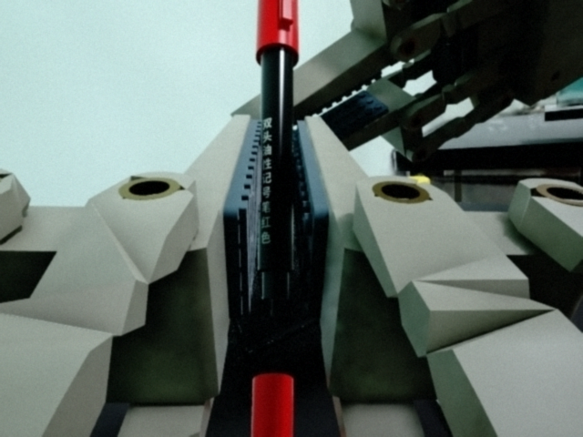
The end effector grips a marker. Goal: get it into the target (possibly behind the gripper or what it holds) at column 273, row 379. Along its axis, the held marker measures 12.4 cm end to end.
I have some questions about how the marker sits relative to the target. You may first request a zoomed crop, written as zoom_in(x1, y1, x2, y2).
zoom_in(130, 170, 390, 430)
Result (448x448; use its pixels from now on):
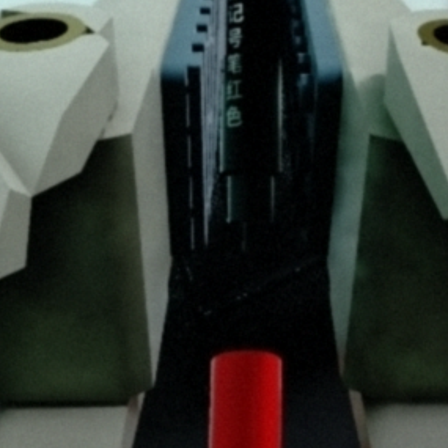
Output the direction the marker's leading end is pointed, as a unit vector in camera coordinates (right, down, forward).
[0.00, 0.96, -0.27]
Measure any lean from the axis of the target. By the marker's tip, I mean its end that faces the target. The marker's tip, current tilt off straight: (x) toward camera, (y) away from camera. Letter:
y
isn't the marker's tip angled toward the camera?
no
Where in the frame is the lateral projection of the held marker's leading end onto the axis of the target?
[248, 272]
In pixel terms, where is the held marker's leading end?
[249, 254]
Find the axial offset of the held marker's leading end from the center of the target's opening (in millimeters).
13 mm
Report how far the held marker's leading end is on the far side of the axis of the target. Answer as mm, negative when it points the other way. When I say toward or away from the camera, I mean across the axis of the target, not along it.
-6
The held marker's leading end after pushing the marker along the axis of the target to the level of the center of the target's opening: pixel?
[248, 347]
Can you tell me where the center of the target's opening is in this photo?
[246, 361]
